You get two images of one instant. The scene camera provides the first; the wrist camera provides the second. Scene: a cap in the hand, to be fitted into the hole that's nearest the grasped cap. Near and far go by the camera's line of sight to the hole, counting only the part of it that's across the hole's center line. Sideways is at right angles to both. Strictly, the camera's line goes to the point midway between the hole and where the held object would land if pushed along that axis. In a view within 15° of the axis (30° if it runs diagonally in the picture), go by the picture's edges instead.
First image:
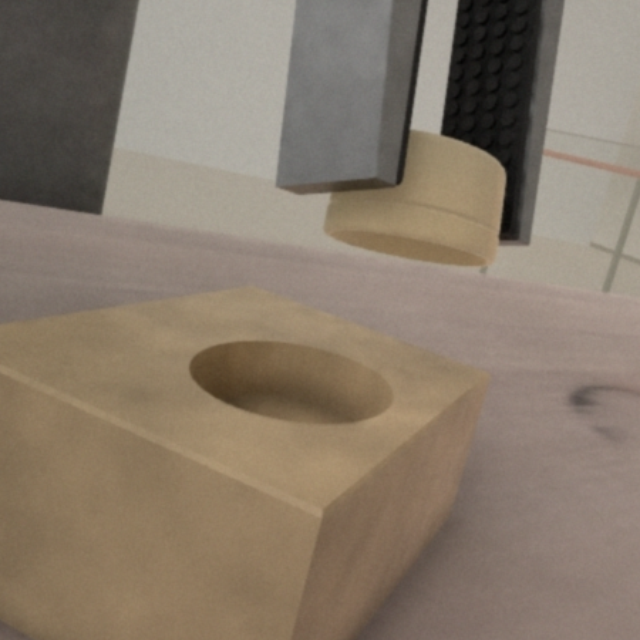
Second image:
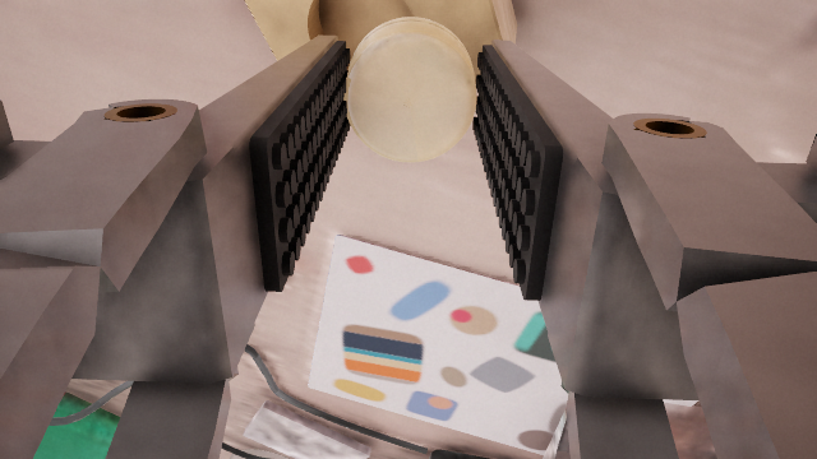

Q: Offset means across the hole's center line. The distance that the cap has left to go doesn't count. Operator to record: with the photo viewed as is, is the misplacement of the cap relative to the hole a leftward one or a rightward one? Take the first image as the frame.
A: Rightward
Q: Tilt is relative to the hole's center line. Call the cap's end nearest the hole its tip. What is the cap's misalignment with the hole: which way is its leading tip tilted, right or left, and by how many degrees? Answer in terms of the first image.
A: Right, 3 degrees
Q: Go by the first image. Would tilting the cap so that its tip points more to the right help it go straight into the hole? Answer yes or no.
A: no
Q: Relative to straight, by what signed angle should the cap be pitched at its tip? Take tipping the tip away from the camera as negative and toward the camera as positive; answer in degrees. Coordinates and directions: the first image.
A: -17°
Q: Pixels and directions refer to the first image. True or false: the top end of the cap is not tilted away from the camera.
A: False
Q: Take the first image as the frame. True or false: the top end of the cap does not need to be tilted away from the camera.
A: True
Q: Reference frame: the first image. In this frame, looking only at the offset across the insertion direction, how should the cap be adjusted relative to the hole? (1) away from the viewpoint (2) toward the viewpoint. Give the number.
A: 2
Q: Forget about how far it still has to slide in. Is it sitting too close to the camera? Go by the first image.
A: No
